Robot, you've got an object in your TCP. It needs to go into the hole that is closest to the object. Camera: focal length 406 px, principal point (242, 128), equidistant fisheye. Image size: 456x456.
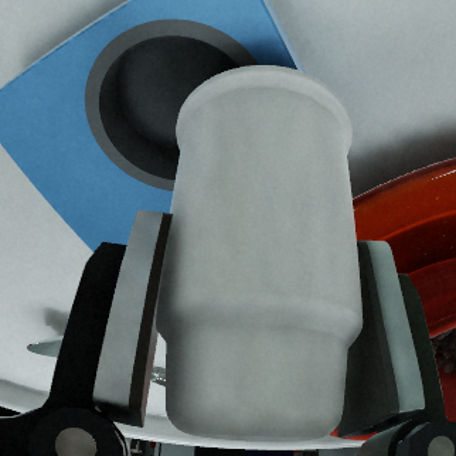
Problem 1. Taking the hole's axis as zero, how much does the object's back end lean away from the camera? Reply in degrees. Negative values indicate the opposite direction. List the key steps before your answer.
Leading end at (264, 134)
50 mm back along its center line: (257, 326)
If it were straight, that would be at (269, 292)
The difference has a component of 43.6 px further from the camera
At about 3.44 px/mm, that's 43.6 / 3.44 = 12.7 mm
Its back end leans asin(12.7 / 50) = 15° that way, so its leading end points nearer to the camera
Answer: +15
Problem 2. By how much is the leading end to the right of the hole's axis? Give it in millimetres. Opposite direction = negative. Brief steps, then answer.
Leading end at (264, 134), hole at (176, 114)
Gap along the axis ≈ 10.4 mm
Pushed straight in, it lands at (263, 116)
Its miss has a component of 86.4 px to the right
Scale that way ≈ 3.57 px/mm
Offset = 86.4 / 3.57 = 24.2 mm
Answer: +24.2
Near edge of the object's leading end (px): (283, 64)
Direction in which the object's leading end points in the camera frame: [0.06, -0.69, 0.72]
